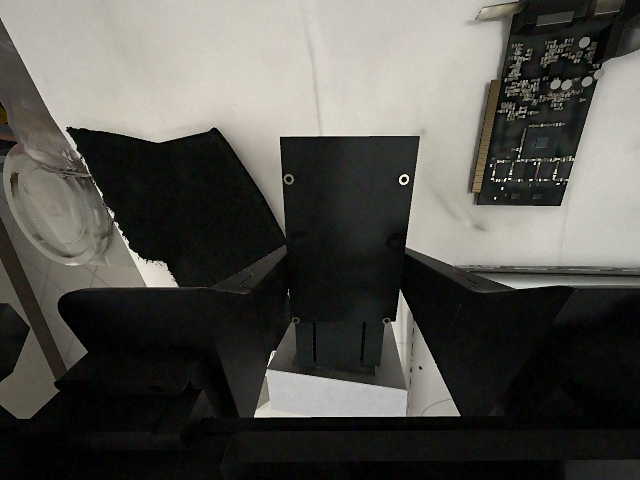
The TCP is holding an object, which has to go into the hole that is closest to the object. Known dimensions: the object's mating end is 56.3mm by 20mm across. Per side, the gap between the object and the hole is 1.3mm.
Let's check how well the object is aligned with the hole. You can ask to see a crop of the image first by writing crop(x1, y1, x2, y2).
crop(210, 60, 520, 370)
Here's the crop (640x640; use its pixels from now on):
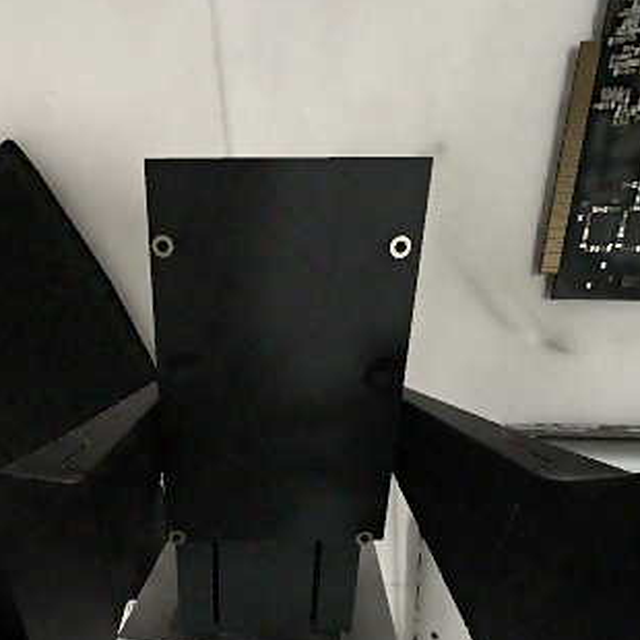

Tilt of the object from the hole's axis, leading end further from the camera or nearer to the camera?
Further

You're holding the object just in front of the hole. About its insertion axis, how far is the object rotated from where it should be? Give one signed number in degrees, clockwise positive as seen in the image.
-12°

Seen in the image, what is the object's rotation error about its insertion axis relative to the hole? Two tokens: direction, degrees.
anticlockwise 12

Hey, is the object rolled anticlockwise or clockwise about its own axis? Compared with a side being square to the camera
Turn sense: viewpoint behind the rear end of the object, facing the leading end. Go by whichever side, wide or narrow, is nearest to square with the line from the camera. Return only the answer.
Anticlockwise

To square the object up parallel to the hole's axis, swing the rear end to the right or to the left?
Left

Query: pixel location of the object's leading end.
[263, 606]

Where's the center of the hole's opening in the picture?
[257, 612]

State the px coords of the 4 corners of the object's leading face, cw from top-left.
[185, 584], [335, 583], [351, 631], [180, 633]

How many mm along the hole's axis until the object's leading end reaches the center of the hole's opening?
2.4 mm

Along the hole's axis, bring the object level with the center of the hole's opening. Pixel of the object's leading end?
[263, 612]

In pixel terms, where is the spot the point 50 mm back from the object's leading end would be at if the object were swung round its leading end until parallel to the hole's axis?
[259, 477]
